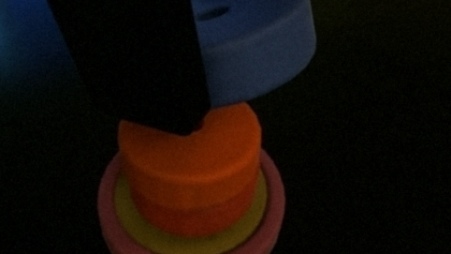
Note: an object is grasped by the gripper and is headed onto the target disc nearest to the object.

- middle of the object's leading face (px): (226, 61)
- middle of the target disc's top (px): (190, 121)
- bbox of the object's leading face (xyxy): [144, 25, 317, 114]
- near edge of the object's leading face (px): (226, 110)
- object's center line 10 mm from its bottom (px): (213, 17)
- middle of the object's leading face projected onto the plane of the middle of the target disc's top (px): (220, 135)
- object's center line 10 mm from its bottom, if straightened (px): (229, 17)

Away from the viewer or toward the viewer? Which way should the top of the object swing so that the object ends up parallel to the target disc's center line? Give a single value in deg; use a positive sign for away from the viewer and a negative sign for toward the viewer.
-5

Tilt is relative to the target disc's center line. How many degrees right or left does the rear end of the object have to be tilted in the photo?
19° right.

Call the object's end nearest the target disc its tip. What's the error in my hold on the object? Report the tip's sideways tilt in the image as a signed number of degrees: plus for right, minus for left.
19°

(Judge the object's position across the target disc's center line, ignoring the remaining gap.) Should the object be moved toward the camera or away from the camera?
away from the camera

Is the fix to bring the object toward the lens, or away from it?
Away from the lens, 4.5 mm.
